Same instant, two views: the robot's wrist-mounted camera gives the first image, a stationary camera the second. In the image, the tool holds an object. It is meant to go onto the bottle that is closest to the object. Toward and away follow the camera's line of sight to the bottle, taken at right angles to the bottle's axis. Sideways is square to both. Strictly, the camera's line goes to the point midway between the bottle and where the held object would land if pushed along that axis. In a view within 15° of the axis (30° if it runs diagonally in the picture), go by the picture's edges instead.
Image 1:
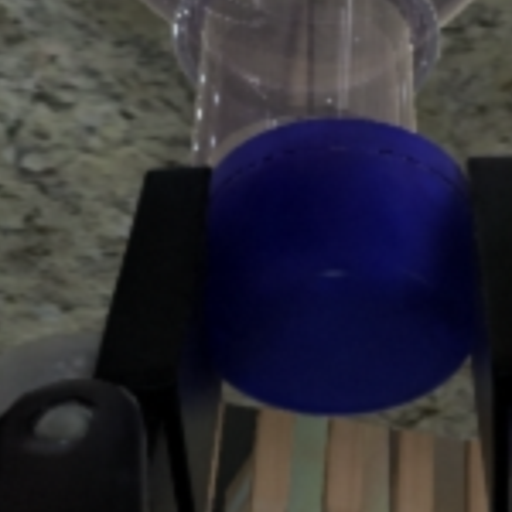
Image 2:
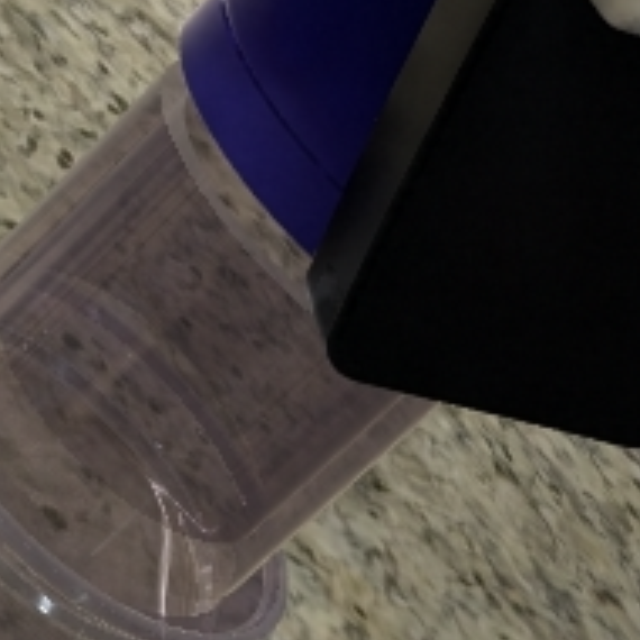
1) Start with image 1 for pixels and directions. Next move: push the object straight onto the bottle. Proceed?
No. Shift the object 3.8 mm to the left and 2.7 mm toward the viewer. Then slide it straight on.
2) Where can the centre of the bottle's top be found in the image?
(303, 179)
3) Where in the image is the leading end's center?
(337, 205)
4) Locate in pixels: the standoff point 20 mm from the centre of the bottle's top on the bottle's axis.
(299, 335)
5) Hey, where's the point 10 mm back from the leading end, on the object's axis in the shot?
(338, 278)
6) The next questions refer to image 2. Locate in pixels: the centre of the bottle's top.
(323, 218)
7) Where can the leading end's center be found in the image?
(368, 193)
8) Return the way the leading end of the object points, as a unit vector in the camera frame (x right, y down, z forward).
[-0.64, 0.64, 0.43]
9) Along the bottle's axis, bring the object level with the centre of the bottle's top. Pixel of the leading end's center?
(351, 210)
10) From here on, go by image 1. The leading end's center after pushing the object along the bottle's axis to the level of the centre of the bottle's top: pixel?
(338, 194)
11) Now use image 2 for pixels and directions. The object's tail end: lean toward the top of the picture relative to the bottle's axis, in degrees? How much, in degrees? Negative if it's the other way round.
+1
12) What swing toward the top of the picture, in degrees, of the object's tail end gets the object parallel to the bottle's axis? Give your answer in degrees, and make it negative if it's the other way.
-1
